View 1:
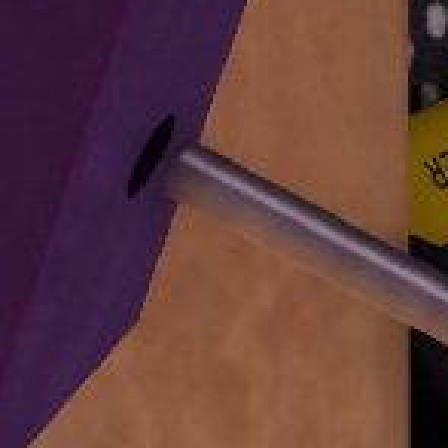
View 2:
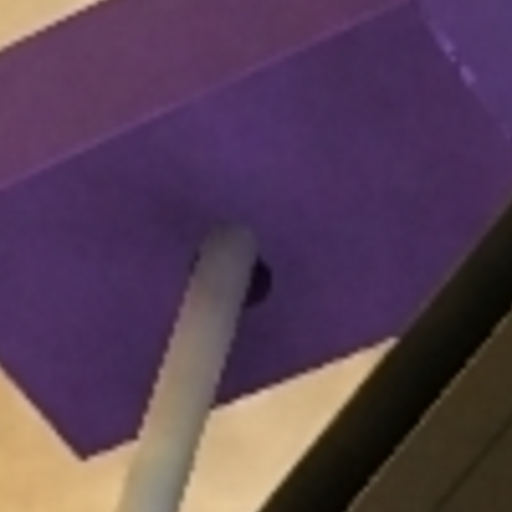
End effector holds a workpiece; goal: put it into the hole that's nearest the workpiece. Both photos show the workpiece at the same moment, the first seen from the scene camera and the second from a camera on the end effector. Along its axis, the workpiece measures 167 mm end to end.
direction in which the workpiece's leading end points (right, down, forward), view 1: [-0.86, -0.45, 0.24]
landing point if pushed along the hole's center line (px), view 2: (240, 217)
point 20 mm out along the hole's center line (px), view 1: (376, 277)
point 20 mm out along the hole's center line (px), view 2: (183, 427)
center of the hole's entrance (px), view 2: (231, 276)
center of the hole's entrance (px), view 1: (151, 155)
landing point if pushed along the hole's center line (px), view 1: (136, 144)
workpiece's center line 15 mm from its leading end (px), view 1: (341, 252)
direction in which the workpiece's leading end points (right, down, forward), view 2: [0.18, -0.60, 0.78]
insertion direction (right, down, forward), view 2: [0.19, -0.62, 0.76]
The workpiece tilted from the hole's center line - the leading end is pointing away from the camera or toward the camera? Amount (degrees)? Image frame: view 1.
away, 1°
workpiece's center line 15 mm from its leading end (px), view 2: (199, 348)
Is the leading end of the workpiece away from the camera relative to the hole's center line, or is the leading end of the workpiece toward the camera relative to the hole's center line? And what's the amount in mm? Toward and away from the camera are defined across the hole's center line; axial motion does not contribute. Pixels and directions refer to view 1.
toward, 7 mm
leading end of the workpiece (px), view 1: (170, 162)
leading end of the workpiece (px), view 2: (233, 238)
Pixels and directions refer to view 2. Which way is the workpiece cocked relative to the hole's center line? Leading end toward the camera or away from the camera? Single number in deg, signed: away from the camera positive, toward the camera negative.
+1
